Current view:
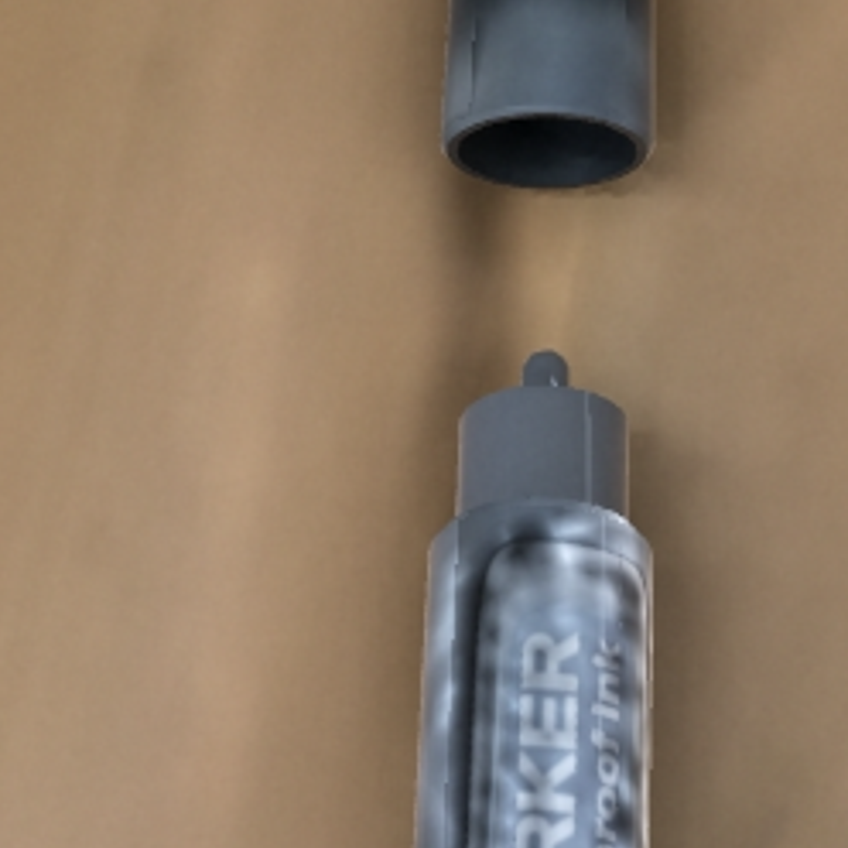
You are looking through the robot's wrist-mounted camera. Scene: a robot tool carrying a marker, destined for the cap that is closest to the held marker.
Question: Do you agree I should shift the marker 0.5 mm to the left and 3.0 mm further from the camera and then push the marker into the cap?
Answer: Not yet. Swing the marker's tail end 14 degrees further from the camera, pivoting on its leading end. Then make that move, and guide it straight in.
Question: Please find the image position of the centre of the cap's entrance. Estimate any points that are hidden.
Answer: (546, 152)
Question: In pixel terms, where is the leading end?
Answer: (546, 352)
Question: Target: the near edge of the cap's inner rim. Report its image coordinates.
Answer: (547, 116)
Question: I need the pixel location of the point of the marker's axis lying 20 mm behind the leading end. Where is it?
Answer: (539, 560)
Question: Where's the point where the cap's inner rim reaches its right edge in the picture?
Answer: (637, 153)
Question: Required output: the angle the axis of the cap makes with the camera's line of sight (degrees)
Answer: 69
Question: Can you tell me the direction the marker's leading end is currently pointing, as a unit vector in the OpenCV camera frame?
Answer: [0.05, -0.95, 0.31]
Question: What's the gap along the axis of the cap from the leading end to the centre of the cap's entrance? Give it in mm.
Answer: 19.2 mm
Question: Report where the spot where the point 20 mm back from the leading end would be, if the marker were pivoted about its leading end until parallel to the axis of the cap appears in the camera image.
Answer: (539, 578)
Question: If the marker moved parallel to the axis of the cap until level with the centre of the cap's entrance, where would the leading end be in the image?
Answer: (552, 139)
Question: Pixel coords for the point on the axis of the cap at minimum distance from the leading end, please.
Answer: (540, 362)
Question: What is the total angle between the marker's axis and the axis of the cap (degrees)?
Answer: 14
